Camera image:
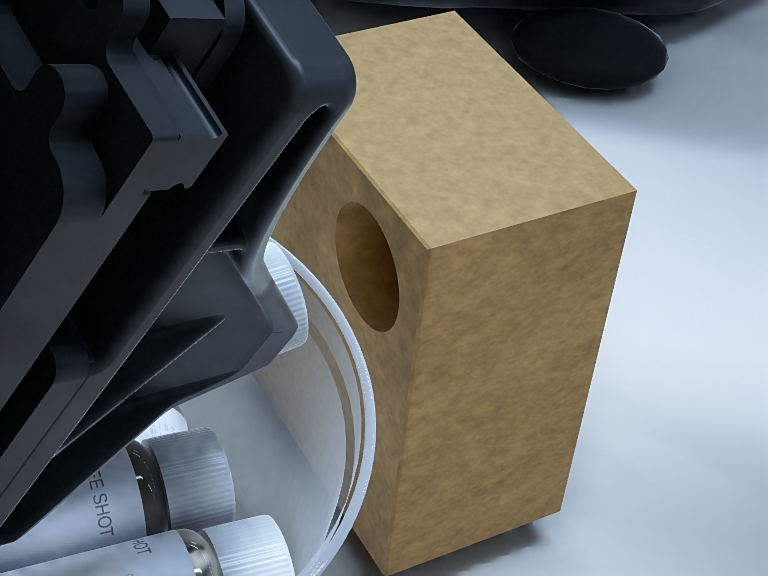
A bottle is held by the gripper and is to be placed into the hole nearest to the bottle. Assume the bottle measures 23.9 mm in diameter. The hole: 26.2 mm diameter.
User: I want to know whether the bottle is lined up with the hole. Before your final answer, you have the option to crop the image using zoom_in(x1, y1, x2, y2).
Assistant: zoom_in(230, 200, 470, 440)
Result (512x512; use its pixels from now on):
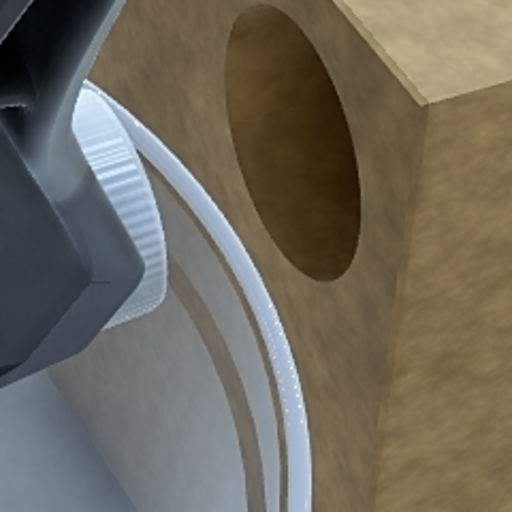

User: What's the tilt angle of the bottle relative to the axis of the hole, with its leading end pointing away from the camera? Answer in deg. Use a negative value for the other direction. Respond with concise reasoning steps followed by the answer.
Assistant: Leading end at [121, 197]
10 mm back along its center line: [17, 232]
If it were straight, that would be at [18, 226]
The difference has a component of 2.7 px further from the camera
At about 3.7 px/mm, that's 2.7 / 3.7 = 0.7 mm
Its tail end leans asin(0.7 / 10) = 4° that way, so its leading end points nearer to the camera
Answer: -4

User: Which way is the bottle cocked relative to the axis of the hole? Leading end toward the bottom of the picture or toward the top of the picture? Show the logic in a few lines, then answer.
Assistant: Leading end at [121, 197]
10 mm back along its center line: [17, 232]
If it were straight, that would be at [18, 226]
The difference has a component of 5.9 px toward the bottom of the picture
At about 11.36 px/mm, that's 5.9 / 11.36 = 0.5 mm
Its tail end leans asin(0.5 / 10) = 3° that way, so its leading end points toward the top of the picture
Answer: up

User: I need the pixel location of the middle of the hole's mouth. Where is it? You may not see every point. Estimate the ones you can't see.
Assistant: [290, 143]

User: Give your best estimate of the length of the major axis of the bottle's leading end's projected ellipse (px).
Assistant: 236

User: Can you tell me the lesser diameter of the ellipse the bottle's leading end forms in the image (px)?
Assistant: 67

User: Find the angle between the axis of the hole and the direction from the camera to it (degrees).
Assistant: 66

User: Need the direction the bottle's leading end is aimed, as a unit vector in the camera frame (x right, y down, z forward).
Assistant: [0.89, -0.31, 0.34]

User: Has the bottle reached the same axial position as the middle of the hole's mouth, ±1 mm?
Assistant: no

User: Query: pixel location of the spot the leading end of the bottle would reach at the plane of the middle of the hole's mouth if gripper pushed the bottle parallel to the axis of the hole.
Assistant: [285, 150]
